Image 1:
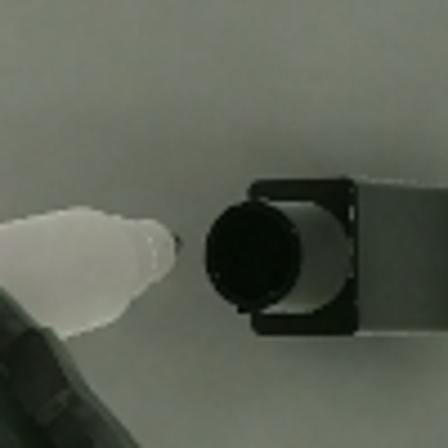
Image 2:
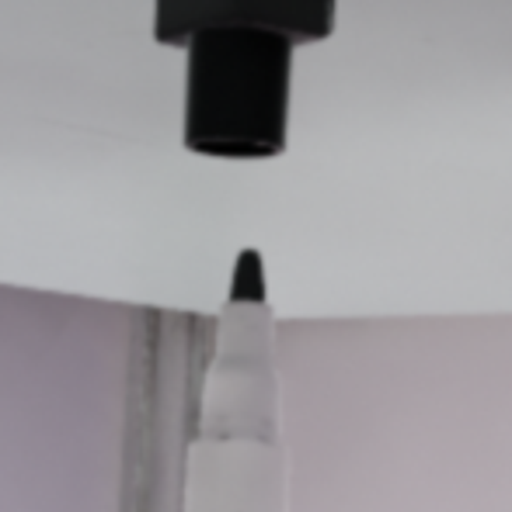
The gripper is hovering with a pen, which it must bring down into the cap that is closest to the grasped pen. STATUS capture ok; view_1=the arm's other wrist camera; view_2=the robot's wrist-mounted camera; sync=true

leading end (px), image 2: x=249, y=250
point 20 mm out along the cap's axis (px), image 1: x=141, y=252
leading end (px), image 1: x=172, y=243
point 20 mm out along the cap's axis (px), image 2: x=223, y=370
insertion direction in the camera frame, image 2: [0.05, -1.00, 0.01]
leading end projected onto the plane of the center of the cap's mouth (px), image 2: x=254, y=155
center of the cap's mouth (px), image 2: x=234, y=148
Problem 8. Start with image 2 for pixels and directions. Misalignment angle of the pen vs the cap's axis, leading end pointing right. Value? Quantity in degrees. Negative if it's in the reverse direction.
0
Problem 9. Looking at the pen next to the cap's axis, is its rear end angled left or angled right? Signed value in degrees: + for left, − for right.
0
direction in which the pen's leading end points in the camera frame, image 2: [0.05, -0.99, 0.16]
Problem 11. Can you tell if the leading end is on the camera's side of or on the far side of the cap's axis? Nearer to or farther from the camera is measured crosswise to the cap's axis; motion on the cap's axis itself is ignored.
far side
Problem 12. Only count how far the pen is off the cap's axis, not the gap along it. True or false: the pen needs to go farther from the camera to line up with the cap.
False
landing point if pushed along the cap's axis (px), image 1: x=219, y=245
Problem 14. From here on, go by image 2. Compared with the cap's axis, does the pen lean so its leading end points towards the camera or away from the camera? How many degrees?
8° away
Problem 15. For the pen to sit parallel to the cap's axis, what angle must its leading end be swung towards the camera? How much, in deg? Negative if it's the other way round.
+8
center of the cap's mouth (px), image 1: x=251, y=255
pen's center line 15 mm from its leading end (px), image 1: x=100, y=263
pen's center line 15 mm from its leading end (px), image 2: x=241, y=411
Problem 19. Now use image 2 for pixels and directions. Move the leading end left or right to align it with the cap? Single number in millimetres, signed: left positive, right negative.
+1.8
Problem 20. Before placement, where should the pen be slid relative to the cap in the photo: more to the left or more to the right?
It should be slid more to the left.
